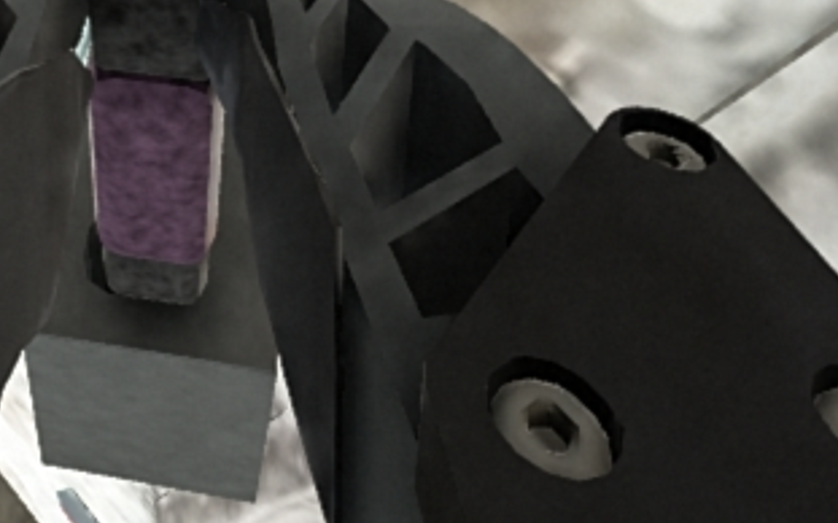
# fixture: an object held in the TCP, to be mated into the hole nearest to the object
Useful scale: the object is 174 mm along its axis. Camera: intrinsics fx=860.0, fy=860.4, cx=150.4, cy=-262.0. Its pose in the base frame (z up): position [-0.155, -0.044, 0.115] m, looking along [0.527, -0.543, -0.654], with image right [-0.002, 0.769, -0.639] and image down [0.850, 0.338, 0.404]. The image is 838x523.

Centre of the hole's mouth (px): [144, 251]
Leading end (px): [156, 273]
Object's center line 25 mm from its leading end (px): [156, 193]
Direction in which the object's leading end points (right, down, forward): [0.00, 0.85, 0.53]
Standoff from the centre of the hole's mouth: 0.0010 m
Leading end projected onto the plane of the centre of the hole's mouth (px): [156, 276]
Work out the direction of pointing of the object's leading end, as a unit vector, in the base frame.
[1.00, 0.00, 0.00]
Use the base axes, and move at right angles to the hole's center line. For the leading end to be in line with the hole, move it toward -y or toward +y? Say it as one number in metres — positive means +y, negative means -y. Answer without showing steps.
-0.0044
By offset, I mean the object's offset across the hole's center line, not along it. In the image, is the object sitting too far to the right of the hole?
Yes
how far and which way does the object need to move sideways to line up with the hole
2.1 mm left
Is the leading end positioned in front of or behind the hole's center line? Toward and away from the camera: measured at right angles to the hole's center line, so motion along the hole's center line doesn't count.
In front
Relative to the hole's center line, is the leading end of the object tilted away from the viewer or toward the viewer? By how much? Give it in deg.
0°
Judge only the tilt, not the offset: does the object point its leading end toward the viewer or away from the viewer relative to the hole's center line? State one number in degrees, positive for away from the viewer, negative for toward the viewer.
0
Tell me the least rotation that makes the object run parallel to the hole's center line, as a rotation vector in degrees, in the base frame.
[0, 0, 0]
